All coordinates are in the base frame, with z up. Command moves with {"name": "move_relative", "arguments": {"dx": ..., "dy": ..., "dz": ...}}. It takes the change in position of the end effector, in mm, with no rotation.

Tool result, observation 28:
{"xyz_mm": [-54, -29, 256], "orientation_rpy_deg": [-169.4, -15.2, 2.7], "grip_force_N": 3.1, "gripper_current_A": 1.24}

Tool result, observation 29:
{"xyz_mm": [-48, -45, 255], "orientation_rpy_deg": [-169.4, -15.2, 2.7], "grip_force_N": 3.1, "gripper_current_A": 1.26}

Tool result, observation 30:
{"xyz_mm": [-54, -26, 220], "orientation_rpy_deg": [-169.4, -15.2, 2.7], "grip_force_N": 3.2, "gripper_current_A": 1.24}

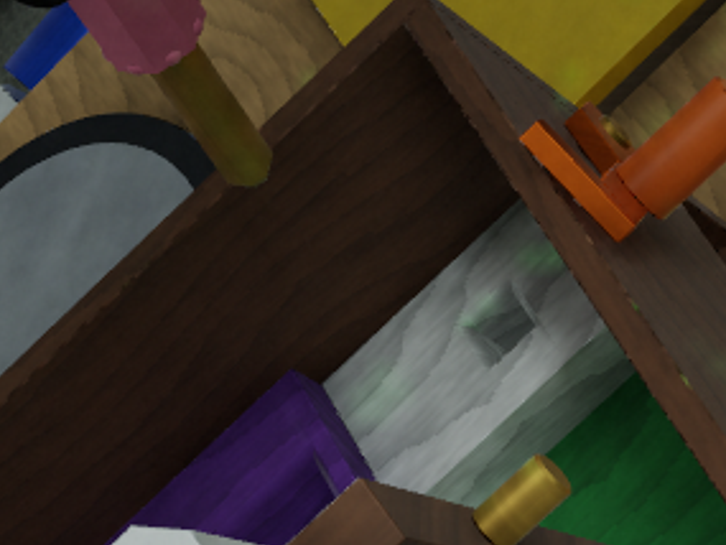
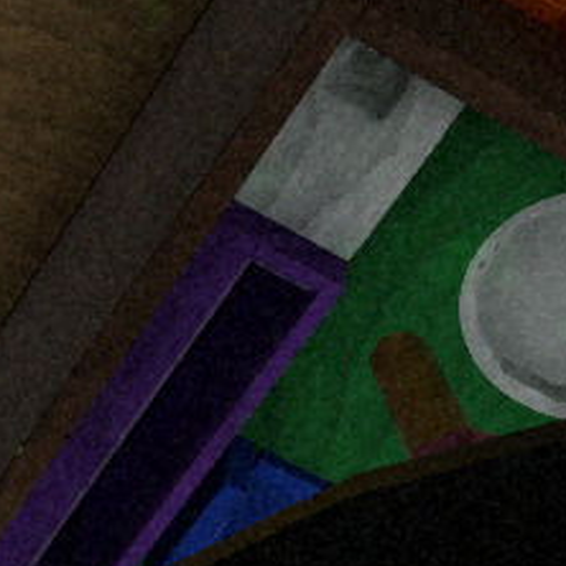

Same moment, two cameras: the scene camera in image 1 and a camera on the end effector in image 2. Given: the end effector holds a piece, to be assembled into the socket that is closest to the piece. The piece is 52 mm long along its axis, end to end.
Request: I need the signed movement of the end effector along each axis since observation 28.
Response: [0, 3, -36]

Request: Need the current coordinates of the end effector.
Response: [-54, -26, 220]

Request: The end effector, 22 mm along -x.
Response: {"name": "move_relative", "arguments": {"dx": -22, "dy": 0, "dz": 0}}

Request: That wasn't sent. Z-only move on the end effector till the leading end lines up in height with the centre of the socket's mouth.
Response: {"name": "move_relative", "arguments": {"dx": 0, "dy": 0, "dz": -53}}
